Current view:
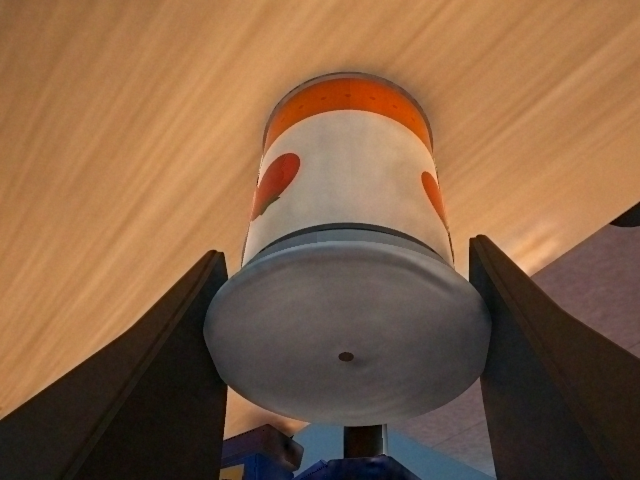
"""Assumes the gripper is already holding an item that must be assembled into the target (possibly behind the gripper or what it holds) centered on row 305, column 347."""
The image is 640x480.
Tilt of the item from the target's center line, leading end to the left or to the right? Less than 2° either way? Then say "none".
none

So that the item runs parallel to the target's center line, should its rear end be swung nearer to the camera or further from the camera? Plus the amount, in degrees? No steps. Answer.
0°

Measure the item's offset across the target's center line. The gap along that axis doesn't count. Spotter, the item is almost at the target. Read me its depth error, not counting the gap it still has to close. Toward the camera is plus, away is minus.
+12 mm

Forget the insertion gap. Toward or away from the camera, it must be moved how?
Away from the camera

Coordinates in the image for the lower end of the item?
[346, 319]

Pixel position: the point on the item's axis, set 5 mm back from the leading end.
[346, 343]

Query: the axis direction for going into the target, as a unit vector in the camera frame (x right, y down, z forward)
[0.04, -0.67, 0.74]

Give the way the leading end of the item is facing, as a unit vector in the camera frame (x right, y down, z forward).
[0.04, -0.68, 0.73]

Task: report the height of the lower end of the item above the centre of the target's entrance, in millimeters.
14 mm

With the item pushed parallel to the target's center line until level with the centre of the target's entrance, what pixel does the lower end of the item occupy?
[346, 261]
